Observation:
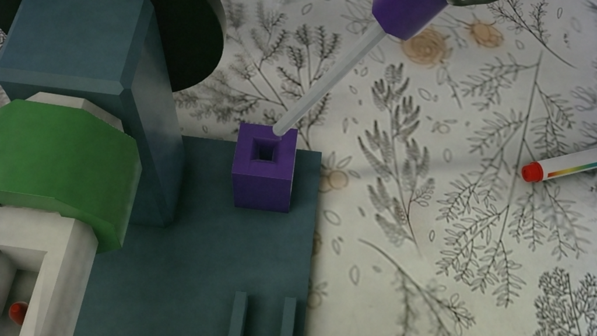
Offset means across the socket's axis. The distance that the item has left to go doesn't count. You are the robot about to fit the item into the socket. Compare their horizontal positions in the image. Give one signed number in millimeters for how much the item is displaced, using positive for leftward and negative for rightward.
-4.4 mm
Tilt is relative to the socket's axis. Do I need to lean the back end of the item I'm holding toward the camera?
No.
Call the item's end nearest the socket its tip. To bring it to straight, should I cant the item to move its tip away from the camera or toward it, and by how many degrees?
Tip toward the camera, 6°
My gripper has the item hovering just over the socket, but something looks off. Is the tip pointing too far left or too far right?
Too far left.
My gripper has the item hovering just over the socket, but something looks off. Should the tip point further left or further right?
Further right.
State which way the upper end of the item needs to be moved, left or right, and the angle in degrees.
Left, 22 degrees
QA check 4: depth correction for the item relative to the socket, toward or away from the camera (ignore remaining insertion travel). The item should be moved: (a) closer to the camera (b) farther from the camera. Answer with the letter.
b
